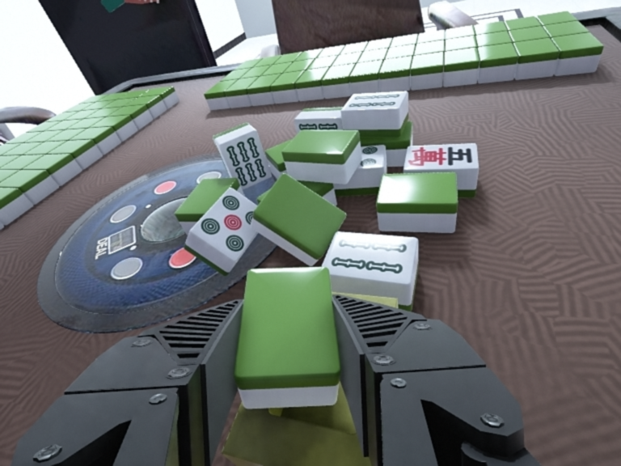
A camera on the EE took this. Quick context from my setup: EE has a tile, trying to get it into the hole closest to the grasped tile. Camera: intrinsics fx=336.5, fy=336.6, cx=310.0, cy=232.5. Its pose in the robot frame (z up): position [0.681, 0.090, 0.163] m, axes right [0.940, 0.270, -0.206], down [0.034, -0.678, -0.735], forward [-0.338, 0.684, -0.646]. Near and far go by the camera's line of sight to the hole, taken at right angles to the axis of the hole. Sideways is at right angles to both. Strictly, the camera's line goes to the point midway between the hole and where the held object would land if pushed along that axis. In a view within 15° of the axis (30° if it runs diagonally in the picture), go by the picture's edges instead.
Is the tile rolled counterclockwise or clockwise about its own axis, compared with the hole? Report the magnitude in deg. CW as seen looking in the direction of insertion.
counterclockwise, 18 degrees

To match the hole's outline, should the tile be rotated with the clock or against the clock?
with

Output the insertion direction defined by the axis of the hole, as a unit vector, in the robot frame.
[0.00, 0.00, -1.00]

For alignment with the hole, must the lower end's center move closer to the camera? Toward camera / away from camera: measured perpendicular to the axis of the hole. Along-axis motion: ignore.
yes

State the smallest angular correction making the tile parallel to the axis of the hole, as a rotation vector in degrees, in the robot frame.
[4, -11, 0]

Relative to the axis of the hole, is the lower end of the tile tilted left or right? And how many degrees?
left, 11 degrees

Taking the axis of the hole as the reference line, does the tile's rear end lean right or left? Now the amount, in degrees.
right, 11 degrees

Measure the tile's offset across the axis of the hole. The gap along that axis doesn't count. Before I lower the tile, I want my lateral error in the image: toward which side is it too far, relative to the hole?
The left.

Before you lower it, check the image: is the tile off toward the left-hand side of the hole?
Yes
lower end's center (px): (290, 348)
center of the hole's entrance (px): (325, 361)
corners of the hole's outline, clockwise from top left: (303, 307), (376, 316), (357, 435), (266, 413)
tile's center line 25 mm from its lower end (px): (287, 313)
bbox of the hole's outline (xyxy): [266, 307, 376, 435]
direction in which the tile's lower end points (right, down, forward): [0.00, 0.76, 0.65]
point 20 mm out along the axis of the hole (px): (316, 336)
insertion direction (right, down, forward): [0.21, 0.73, 0.65]
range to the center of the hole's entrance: 15.5 cm
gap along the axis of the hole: 7.0 mm
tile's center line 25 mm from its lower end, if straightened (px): (274, 314)
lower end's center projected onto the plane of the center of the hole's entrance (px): (294, 356)
